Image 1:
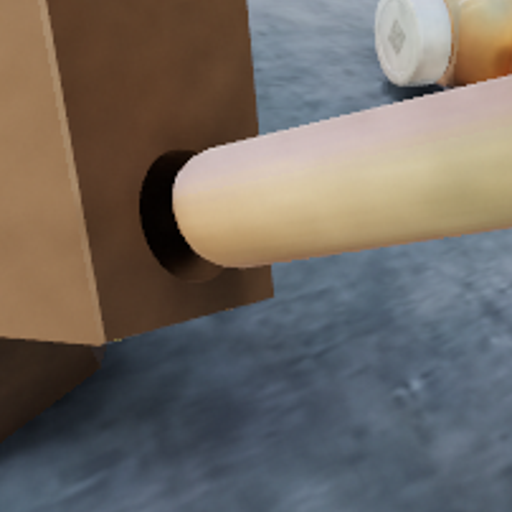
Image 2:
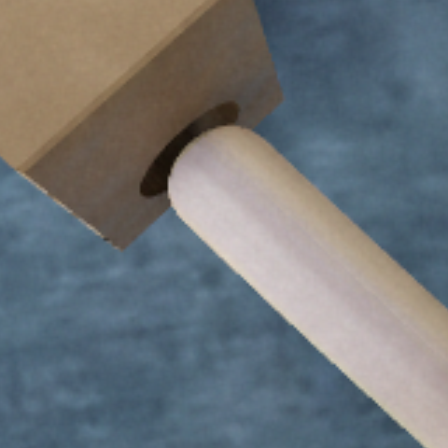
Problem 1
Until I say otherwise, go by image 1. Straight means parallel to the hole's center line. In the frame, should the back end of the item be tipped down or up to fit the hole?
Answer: down
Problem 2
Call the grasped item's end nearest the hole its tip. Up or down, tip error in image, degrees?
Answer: Down 8°
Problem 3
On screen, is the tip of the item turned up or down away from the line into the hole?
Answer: down
